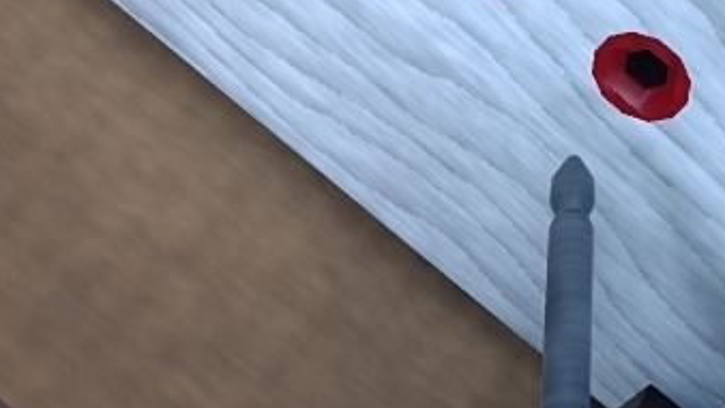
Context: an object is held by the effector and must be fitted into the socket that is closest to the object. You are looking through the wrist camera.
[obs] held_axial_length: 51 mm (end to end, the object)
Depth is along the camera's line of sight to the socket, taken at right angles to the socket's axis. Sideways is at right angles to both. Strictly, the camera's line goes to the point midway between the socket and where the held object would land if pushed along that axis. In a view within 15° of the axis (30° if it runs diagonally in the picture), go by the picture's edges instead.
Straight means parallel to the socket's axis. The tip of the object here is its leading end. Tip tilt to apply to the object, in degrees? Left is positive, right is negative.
-24°
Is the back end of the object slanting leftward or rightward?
It slants rightward.
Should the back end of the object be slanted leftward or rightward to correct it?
It should be slanted leftward.
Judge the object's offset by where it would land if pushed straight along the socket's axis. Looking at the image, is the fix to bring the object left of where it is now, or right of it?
The fix is to bring it right.
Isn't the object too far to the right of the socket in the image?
No
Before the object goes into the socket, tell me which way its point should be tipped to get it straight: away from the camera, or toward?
Away
